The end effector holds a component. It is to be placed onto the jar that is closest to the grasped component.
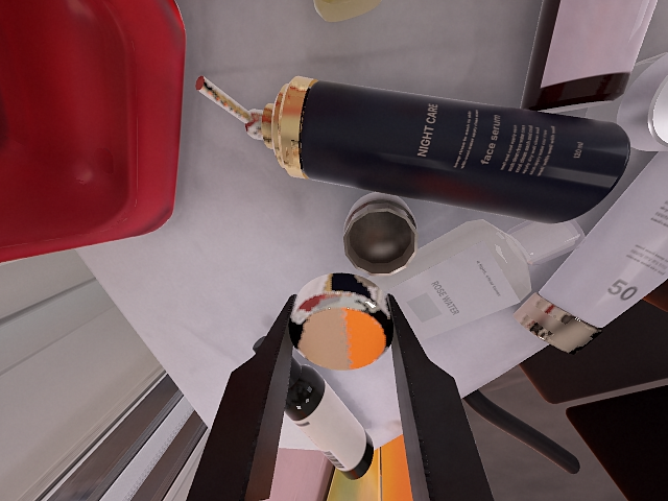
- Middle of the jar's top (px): x=379, y=244
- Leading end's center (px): x=341, y=312
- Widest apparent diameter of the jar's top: 75 px
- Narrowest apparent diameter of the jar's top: 68 px
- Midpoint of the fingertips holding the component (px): x=341, y=296
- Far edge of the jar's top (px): x=375, y=276
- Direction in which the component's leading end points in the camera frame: [0.05, -0.47, 0.88]
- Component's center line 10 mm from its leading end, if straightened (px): x=337, y=329
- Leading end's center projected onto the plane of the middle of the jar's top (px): x=348, y=279
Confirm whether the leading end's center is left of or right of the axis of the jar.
Left
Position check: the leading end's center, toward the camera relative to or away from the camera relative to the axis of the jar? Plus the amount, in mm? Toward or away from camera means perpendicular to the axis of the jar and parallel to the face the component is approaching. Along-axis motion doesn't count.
21.8 mm away
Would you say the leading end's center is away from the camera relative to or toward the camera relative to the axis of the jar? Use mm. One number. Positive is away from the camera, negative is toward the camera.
21.8
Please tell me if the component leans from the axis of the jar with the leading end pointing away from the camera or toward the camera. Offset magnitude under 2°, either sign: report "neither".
Toward
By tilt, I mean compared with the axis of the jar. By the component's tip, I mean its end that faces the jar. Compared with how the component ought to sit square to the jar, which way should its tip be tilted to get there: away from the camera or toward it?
Away from the camera
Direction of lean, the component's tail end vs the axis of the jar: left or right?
Right
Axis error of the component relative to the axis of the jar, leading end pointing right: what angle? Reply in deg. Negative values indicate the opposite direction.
-7.1
